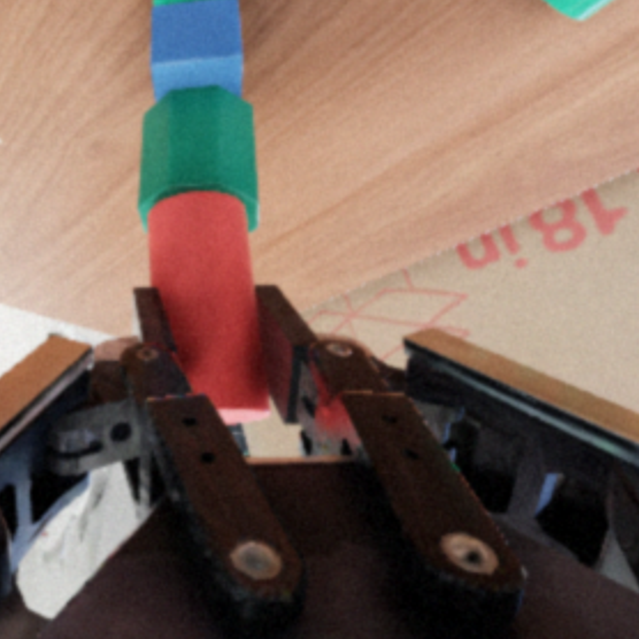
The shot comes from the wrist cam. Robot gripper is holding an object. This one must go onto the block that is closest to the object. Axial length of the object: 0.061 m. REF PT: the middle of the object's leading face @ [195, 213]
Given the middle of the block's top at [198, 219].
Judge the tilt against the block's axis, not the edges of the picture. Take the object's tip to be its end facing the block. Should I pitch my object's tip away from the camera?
Yes.
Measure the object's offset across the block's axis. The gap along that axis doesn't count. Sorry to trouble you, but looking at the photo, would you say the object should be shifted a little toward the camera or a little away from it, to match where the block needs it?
away
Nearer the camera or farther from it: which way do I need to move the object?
Farther from it.
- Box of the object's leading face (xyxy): [147, 190, 245, 234]
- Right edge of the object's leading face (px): [245, 209]
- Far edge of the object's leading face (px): [195, 234]
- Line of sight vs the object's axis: 63°
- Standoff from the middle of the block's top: 3.3 mm
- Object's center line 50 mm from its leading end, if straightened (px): [198, 371]
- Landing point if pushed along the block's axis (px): [195, 205]
